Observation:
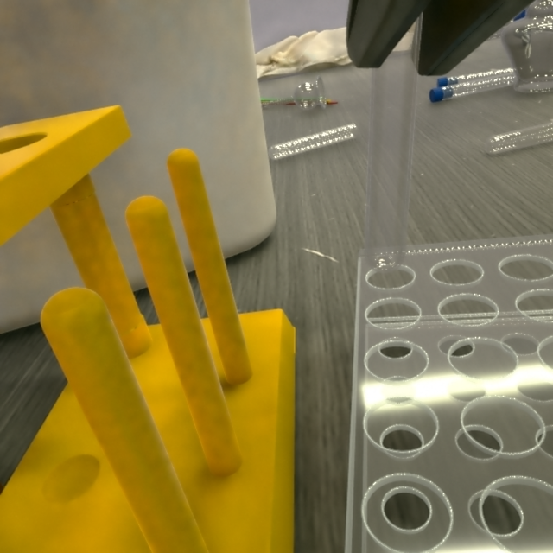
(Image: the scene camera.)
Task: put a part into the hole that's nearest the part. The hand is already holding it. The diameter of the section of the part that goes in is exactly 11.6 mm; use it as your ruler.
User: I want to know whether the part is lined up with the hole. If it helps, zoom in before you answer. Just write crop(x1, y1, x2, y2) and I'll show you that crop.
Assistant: crop(260, 100, 480, 320)
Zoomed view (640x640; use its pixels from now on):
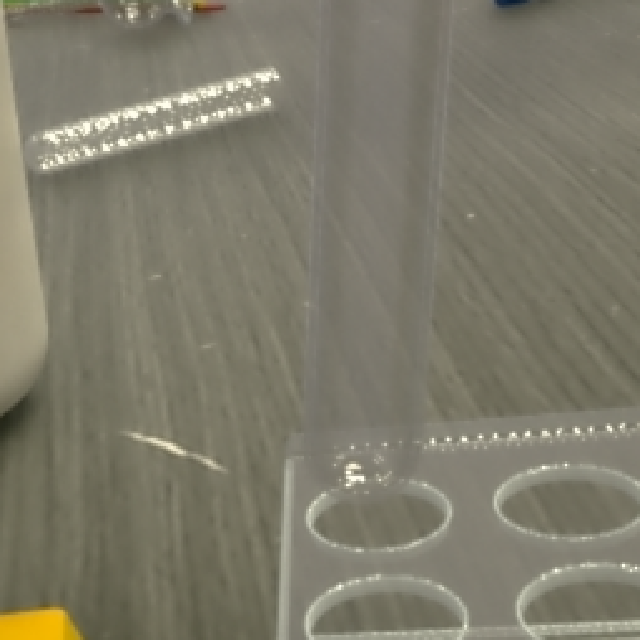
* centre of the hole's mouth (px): (377, 512)
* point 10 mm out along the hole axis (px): (371, 425)
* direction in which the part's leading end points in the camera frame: [0.01, 0.96, 0.29]
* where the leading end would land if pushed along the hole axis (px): (360, 526)
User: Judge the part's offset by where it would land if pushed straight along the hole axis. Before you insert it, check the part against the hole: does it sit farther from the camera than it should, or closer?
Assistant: Closer
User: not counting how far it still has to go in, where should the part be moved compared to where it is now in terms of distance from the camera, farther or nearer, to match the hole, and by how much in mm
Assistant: farther, 2.5 mm
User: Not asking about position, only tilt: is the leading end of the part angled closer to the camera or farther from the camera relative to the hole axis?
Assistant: closer
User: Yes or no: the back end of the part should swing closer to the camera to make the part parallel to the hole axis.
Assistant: yes
